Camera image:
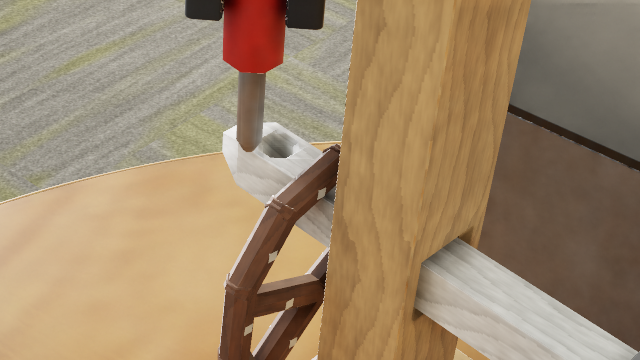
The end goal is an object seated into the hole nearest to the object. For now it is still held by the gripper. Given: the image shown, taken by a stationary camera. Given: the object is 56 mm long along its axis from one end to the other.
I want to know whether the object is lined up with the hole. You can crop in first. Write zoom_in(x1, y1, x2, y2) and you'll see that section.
zoom_in(160, 50, 330, 220)
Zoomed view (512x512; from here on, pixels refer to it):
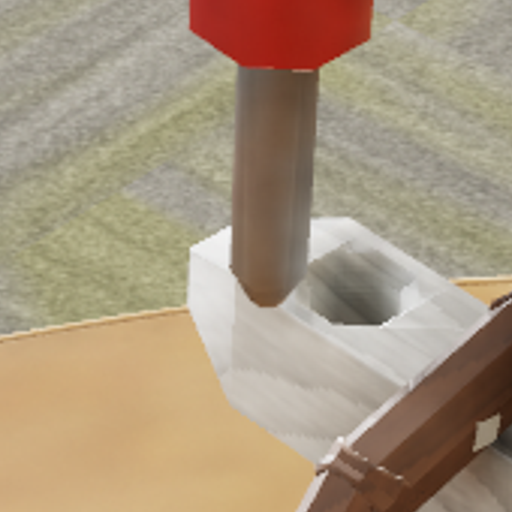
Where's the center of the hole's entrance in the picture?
(356, 288)
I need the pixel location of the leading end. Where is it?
(267, 299)
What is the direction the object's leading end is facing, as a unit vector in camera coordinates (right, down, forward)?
[-0.08, 0.73, 0.68]
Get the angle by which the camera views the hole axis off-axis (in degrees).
53
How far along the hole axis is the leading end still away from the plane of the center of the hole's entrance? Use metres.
0.0018 m
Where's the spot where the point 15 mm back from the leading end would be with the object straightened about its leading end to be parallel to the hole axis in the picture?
(275, 139)
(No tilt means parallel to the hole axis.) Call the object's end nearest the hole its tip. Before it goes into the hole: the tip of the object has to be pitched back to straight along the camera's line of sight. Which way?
Toward the lens
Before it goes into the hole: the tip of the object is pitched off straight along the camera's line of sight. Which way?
Away from the lens
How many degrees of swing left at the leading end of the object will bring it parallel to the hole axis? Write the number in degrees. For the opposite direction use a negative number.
0
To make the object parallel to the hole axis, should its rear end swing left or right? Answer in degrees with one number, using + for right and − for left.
0
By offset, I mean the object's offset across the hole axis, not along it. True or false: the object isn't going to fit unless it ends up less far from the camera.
False
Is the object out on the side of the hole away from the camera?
No
